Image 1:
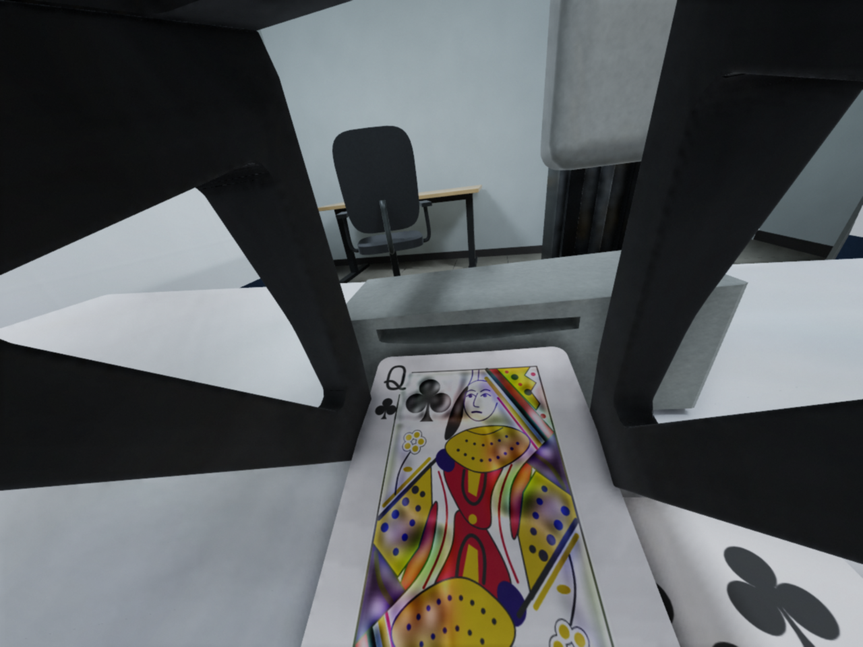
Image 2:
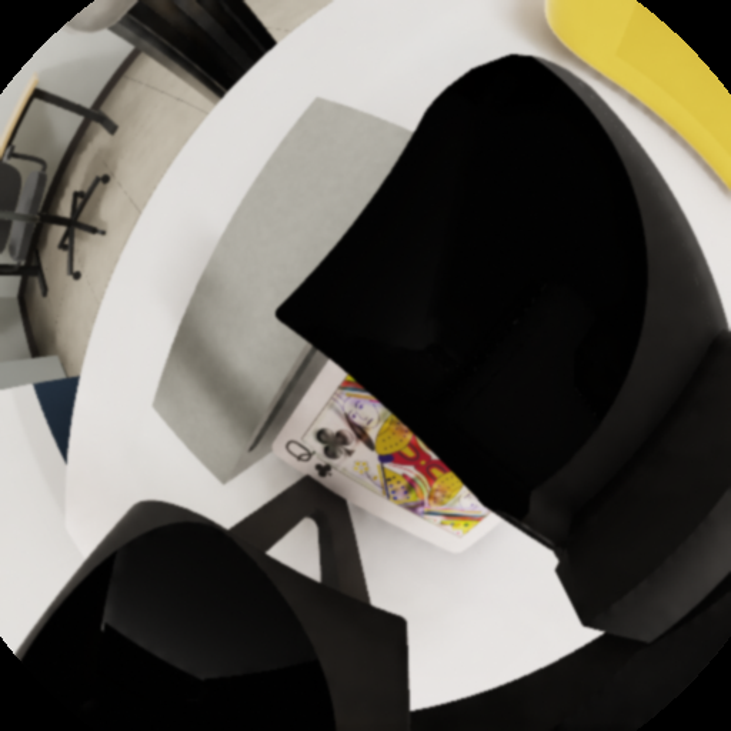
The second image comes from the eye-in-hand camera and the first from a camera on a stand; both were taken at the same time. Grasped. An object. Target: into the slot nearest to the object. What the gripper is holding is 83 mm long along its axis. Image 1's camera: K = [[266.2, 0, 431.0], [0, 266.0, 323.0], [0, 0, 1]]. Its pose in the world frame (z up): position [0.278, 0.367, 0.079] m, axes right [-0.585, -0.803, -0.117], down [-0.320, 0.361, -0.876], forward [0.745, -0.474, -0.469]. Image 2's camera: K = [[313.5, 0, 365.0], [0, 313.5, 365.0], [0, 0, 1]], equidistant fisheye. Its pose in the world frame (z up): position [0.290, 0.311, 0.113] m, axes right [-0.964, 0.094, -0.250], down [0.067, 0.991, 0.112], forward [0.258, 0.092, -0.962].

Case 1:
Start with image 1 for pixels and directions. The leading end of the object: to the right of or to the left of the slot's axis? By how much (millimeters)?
left, 2.4 mm

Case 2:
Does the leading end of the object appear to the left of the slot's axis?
yes

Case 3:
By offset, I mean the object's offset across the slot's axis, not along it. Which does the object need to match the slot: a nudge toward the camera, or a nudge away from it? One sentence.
It needs a nudge toward the camera.

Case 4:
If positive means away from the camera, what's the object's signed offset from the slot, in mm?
+4.8 mm

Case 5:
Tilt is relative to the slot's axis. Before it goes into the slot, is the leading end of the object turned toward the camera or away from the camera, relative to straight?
toward

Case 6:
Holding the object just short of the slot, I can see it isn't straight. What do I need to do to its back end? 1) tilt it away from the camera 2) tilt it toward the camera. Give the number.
2
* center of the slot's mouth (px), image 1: (473, 332)
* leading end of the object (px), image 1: (467, 352)
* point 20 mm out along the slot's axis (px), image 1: (477, 375)
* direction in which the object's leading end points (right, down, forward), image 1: [0.07, -0.68, 0.73]
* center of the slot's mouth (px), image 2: (297, 376)
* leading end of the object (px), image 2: (309, 387)
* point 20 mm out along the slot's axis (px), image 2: (354, 422)
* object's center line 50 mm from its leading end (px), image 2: (442, 473)
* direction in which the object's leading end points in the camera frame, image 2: [-0.82, -0.57, -0.10]
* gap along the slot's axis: 3.5 mm
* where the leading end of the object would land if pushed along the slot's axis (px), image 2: (300, 380)
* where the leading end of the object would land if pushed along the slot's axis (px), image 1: (466, 346)

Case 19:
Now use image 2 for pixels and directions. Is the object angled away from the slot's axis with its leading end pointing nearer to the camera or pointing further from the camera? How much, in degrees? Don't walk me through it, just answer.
nearer, 13.0°

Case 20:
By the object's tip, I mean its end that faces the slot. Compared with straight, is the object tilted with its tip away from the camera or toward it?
It's tilted with its tip toward the camera.
